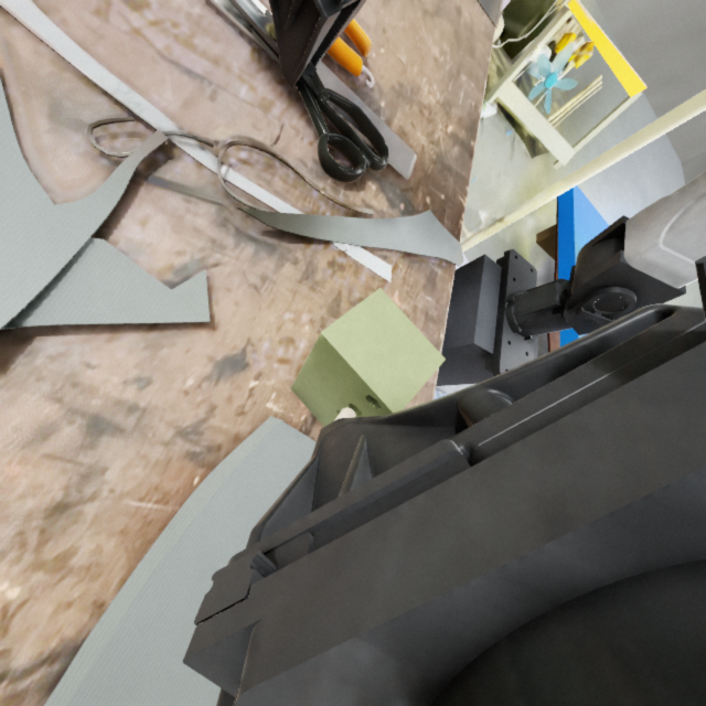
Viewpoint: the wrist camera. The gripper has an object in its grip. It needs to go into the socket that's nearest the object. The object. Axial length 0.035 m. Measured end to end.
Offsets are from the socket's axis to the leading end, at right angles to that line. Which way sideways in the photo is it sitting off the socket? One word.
left
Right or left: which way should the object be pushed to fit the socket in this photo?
It should be pushed to the right.
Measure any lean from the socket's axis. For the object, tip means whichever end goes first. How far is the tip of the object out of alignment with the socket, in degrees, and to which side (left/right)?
9 degrees, left
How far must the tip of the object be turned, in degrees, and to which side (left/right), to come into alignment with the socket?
9 degrees, right
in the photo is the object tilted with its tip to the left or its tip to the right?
left
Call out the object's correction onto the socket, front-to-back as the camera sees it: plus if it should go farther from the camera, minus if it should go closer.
-3.8 mm
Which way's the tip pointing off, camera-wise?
Away from the camera.
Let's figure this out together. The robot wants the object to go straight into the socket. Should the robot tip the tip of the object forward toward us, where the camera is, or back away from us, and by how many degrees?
Forward toward us, 19 degrees.
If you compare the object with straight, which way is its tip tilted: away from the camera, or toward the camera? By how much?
Away from the camera, 19 degrees
